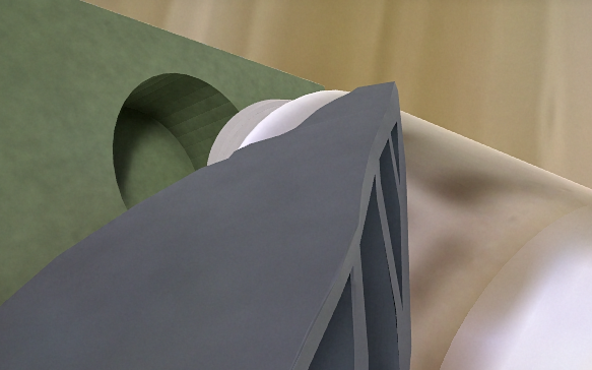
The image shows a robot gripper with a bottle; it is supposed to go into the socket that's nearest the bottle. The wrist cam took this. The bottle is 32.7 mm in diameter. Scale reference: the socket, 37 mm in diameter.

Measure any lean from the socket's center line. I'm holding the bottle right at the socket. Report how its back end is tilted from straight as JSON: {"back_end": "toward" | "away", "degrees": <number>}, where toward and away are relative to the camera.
{"back_end": "toward", "degrees": 26}

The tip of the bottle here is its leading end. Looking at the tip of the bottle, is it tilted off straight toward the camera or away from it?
Away

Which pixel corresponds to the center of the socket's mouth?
[199, 170]

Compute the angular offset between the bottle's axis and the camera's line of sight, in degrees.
37 deg

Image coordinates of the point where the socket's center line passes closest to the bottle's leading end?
[266, 146]

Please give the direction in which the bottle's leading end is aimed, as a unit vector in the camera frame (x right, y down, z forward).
[-0.54, -0.39, 0.75]

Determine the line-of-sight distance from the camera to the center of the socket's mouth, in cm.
11.6 cm

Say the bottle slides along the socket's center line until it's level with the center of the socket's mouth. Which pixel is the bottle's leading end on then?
[198, 186]

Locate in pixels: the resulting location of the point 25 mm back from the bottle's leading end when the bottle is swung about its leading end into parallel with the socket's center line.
[396, 120]

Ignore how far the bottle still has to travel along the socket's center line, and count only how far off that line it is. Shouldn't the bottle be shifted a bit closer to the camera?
No

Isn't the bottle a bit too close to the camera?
Yes

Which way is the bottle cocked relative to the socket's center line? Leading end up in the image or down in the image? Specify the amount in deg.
Up, 28 deg

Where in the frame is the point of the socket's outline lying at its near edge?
[121, 196]

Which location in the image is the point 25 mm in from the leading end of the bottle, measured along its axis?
[359, 226]

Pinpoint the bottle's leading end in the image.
[266, 163]
